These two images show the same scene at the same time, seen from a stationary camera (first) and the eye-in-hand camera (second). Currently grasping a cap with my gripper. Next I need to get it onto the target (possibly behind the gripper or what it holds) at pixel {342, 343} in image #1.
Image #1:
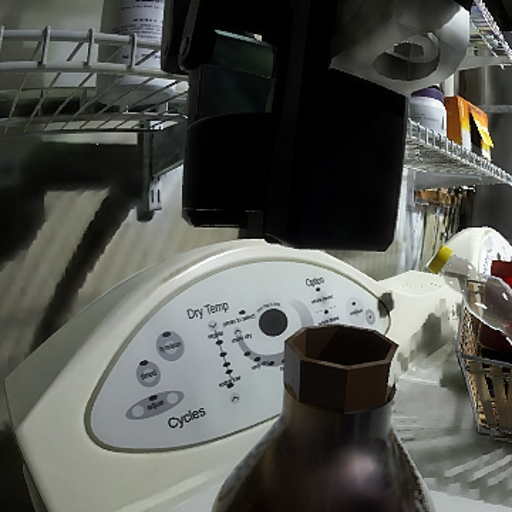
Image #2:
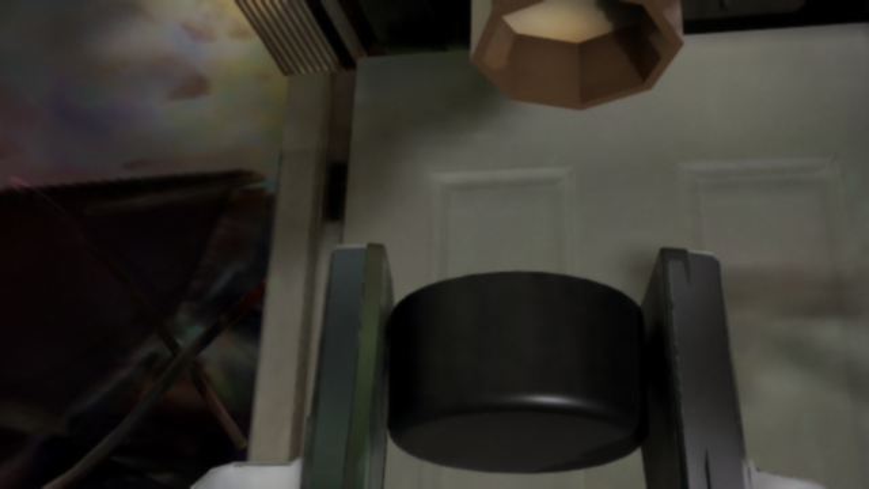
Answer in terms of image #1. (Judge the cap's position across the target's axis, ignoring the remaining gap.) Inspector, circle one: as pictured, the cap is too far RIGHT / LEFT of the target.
Left

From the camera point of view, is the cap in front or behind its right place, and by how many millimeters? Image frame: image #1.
In front, 4.4 mm

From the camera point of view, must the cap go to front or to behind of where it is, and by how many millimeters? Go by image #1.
To behind, 4.4 mm

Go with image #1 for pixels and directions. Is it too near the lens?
Yes
